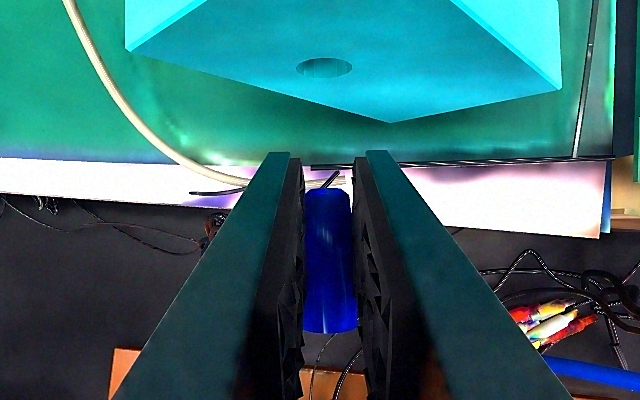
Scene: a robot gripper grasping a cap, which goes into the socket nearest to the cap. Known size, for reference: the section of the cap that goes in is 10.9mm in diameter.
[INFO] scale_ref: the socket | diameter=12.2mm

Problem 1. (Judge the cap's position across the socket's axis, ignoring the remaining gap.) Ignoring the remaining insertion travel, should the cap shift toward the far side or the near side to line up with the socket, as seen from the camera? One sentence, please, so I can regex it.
It should shift toward the far side.
